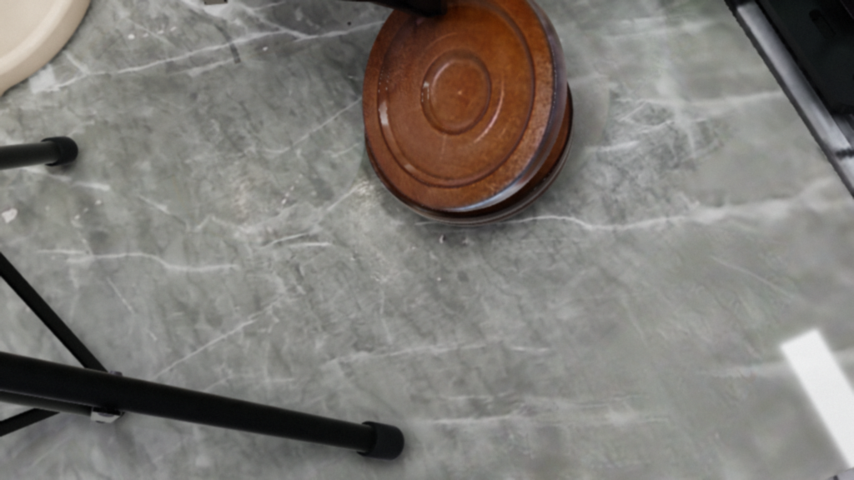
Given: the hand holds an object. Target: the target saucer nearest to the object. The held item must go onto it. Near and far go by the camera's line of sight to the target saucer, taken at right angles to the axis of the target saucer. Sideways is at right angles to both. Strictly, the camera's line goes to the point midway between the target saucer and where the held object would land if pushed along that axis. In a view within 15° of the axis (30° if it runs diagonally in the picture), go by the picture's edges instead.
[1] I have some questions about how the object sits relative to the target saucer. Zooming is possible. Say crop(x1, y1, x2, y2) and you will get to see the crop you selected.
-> crop(230, 0, 680, 450)
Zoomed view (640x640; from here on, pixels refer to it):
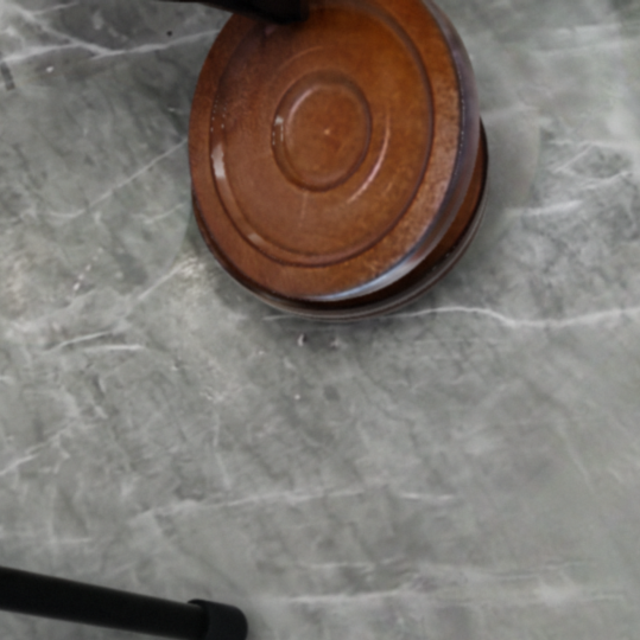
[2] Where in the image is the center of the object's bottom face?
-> (334, 135)
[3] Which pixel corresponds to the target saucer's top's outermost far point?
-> (281, 48)
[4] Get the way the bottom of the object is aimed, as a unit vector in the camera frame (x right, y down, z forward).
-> [0.60, -0.03, 0.80]
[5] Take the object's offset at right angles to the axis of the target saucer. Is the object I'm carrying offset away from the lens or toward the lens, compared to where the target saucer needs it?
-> It's offset toward the lens.
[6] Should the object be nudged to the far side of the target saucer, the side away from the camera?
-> Yes
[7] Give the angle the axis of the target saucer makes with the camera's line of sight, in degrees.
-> 27
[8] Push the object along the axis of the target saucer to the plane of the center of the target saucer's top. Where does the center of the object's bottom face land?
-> (356, 183)
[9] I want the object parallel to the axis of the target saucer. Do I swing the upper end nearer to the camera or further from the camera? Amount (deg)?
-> 6° further
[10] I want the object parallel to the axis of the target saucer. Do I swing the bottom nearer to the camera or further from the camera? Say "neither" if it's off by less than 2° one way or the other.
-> nearer
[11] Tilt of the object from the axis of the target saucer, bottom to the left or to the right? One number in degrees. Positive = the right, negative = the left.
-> +28
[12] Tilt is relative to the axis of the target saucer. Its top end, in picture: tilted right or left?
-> left
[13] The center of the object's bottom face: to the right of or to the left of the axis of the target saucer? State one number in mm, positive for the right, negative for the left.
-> +4
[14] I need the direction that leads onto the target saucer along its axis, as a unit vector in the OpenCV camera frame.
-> [0.23, 0.29, 0.93]
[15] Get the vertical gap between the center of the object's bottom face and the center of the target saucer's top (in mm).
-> 41
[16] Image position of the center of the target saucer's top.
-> (335, 167)
